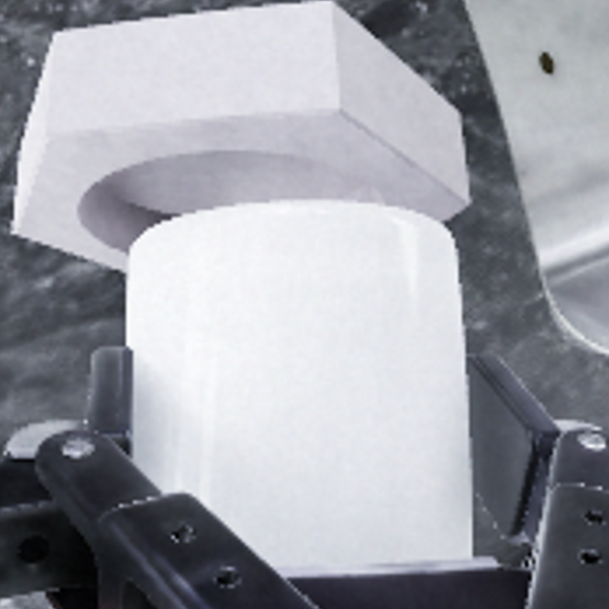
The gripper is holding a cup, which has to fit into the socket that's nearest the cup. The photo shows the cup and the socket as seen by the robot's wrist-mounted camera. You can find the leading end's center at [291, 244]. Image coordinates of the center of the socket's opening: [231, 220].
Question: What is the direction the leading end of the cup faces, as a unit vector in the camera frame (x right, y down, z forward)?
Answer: [0.01, -0.98, 0.19]

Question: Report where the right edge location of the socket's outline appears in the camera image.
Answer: [385, 219]

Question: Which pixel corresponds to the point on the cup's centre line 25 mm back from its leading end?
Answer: [295, 366]

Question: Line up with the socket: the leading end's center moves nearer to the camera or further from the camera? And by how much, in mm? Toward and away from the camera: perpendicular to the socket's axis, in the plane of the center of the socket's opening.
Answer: further, 13 mm

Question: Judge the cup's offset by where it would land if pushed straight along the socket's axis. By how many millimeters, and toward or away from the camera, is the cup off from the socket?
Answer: 13 mm toward the camera.

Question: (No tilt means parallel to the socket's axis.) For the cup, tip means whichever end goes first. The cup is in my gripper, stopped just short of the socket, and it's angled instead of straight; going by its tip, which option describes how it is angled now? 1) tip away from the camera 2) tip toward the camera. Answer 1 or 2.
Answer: 2

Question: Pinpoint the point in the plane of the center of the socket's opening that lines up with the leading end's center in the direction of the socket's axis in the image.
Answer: [290, 196]

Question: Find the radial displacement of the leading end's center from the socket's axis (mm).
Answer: 18 mm
